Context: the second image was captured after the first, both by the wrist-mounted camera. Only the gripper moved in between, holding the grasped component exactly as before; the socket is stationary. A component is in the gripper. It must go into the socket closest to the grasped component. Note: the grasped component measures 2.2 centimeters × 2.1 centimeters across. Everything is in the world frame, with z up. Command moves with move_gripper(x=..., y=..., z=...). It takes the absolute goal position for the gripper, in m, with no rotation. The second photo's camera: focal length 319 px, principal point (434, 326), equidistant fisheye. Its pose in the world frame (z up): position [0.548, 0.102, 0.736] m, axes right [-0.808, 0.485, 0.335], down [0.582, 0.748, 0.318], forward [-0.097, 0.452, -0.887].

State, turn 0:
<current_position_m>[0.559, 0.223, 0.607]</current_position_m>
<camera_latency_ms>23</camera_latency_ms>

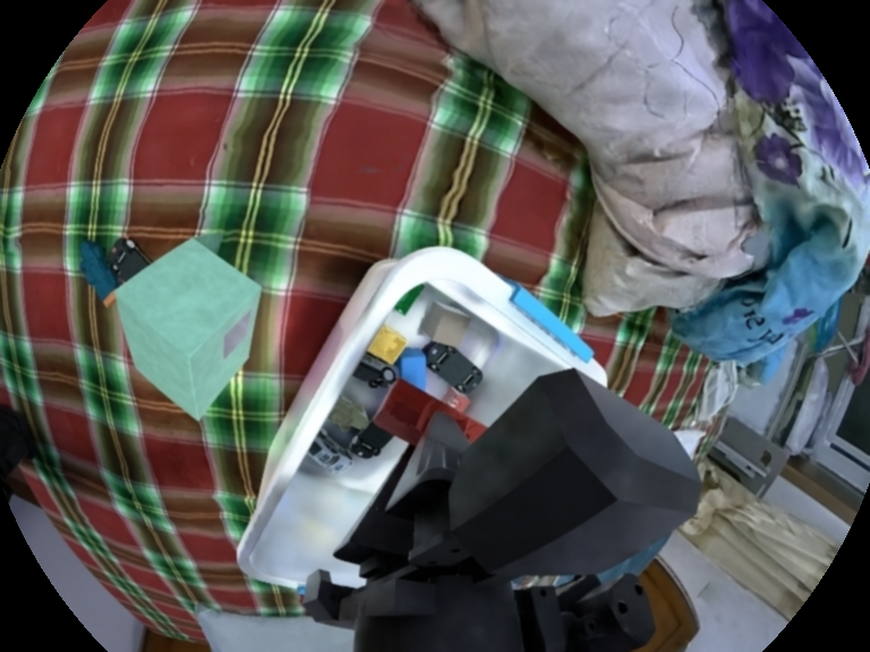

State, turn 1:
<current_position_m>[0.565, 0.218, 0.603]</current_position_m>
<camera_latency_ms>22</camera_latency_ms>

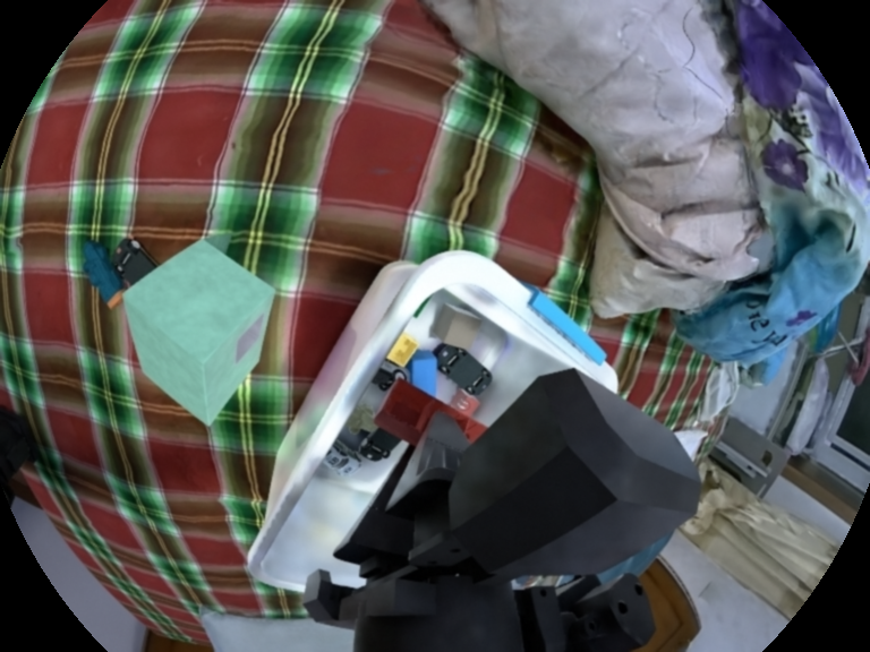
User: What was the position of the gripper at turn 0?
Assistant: [0.559, 0.223, 0.607]
